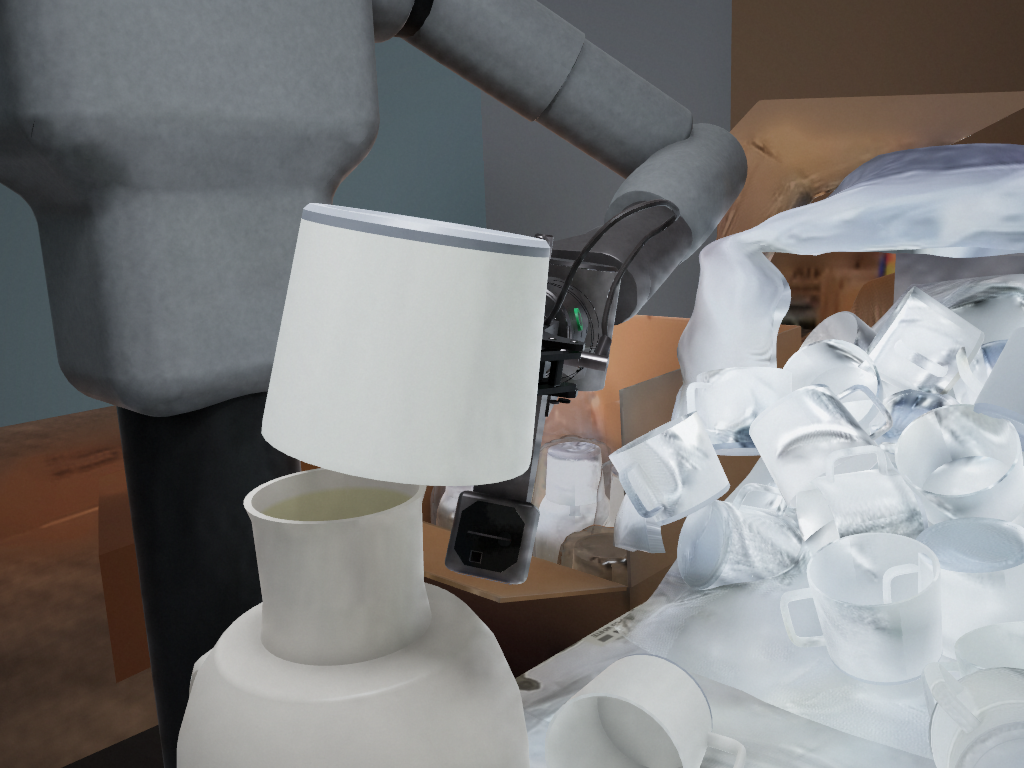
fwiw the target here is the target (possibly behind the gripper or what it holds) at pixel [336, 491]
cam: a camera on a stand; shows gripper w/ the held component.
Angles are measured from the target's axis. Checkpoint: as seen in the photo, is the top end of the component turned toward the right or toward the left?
right

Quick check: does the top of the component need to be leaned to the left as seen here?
Yes.

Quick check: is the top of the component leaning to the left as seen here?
No.

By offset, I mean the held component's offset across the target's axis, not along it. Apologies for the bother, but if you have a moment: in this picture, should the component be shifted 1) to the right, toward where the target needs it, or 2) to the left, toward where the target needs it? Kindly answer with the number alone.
2

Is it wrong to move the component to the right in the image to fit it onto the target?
Yes
